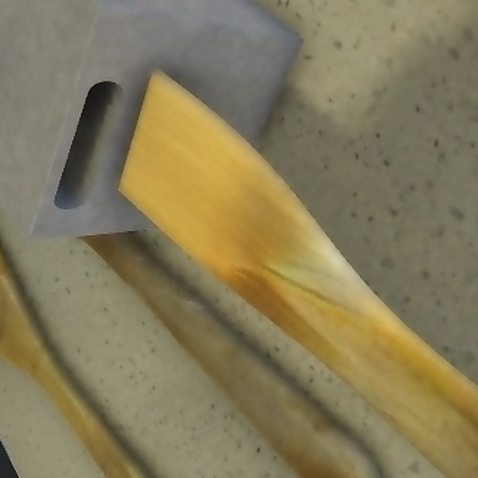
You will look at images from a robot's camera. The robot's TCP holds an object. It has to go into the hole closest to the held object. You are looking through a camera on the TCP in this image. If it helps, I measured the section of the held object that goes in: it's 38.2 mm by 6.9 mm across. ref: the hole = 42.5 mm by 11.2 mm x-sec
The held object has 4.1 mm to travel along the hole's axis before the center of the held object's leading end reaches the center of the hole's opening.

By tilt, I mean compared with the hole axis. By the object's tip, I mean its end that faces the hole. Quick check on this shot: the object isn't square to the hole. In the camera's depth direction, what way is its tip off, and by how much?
Away from the camera, 2°
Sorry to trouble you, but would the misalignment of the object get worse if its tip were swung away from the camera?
Yes
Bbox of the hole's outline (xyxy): [54, 81, 122, 209]
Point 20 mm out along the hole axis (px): [125, 191]
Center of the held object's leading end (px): [138, 132]
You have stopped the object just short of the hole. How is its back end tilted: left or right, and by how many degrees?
Right, 5°
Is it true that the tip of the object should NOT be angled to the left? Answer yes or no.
yes
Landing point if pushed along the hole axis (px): [130, 123]
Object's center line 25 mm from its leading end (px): [192, 177]
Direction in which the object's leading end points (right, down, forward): [-0.69, -0.58, 0.43]
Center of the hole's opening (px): [88, 148]
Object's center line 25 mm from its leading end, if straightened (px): [188, 184]
